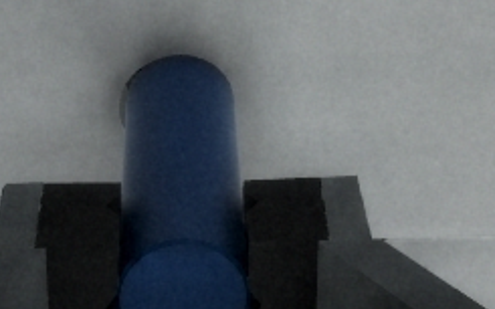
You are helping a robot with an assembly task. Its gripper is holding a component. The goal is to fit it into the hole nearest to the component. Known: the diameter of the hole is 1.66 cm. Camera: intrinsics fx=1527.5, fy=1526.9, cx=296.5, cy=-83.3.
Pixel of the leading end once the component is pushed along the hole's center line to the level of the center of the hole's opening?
(180, 97)

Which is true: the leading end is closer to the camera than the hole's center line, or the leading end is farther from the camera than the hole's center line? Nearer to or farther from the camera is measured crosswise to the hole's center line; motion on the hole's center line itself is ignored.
closer

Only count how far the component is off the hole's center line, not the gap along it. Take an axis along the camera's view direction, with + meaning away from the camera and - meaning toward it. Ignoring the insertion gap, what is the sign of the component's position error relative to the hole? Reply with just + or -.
-

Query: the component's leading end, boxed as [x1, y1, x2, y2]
[126, 53, 233, 149]

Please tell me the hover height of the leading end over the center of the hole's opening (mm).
1 mm

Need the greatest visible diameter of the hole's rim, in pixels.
112 px

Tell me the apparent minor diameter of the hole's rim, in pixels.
100 px

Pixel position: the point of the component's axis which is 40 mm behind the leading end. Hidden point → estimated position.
(181, 249)

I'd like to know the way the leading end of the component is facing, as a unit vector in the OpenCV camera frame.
[-0.07, -0.35, 0.93]

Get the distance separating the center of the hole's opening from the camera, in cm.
23.2 cm

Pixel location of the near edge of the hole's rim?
(175, 57)

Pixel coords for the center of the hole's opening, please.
(176, 108)

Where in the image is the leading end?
(180, 101)
